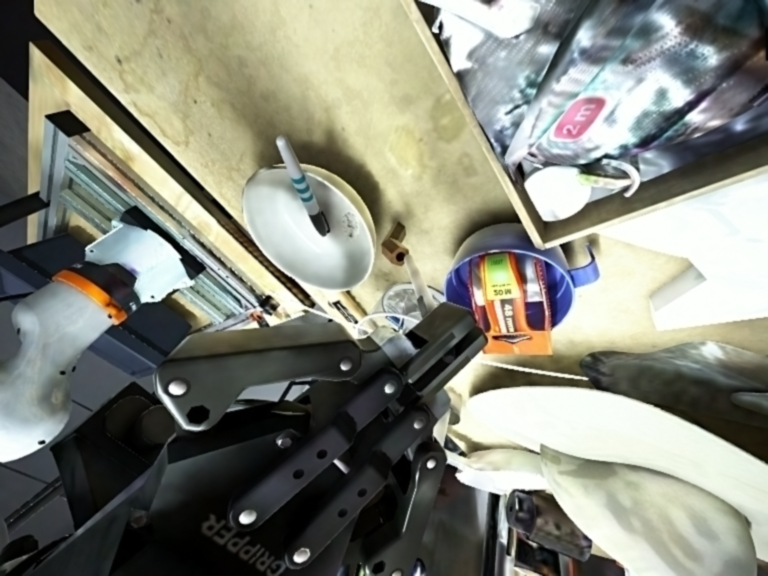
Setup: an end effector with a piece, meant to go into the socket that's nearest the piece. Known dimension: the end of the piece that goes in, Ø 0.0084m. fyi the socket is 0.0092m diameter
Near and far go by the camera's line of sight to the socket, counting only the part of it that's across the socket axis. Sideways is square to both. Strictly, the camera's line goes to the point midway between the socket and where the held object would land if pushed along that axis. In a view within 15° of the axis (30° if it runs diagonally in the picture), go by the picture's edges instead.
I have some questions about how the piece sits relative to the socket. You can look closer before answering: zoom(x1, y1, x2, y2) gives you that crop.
zoom(380, 220, 480, 320)
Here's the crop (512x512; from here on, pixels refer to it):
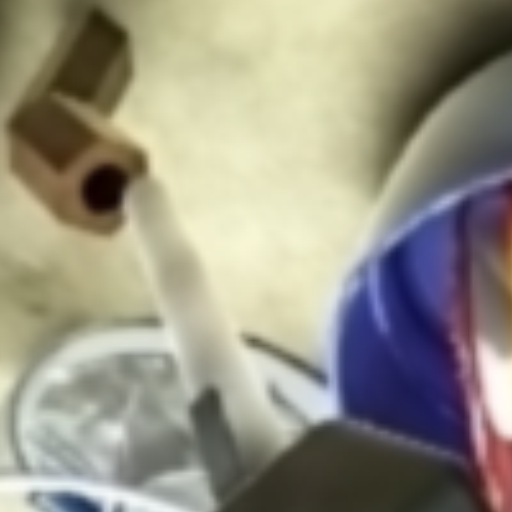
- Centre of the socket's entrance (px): [105, 189]
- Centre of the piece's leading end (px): [147, 199]
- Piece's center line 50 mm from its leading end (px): [188, 300]
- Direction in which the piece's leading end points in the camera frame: [-0.03, -0.37, 0.93]
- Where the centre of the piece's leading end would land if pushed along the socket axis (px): [114, 170]
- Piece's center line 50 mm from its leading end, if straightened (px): [296, 331]
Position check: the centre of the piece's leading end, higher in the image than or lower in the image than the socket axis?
Higher
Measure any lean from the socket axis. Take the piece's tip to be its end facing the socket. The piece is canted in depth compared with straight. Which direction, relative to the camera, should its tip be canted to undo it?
Toward the camera
